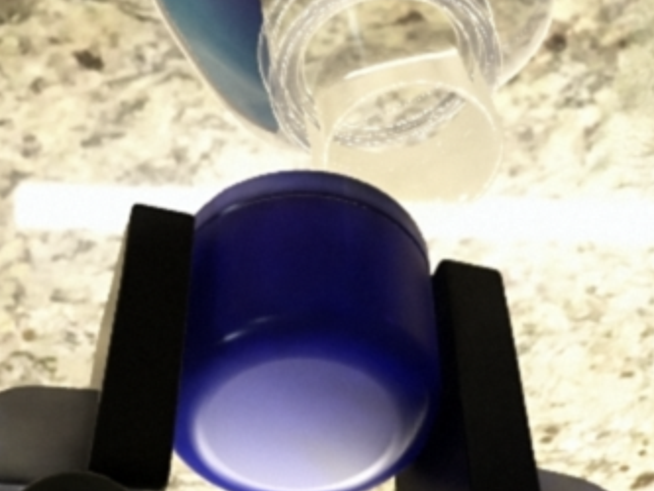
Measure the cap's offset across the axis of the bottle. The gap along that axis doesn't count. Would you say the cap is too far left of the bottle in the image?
Yes

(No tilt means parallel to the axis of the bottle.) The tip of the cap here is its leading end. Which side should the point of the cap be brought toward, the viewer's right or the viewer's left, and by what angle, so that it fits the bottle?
The viewer's left, 6°

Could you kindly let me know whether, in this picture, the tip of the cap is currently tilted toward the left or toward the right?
The tip is tilted toward the right.

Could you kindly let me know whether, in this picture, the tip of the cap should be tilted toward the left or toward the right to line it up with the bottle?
The tip should be tilted toward the left.

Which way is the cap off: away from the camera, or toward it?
away
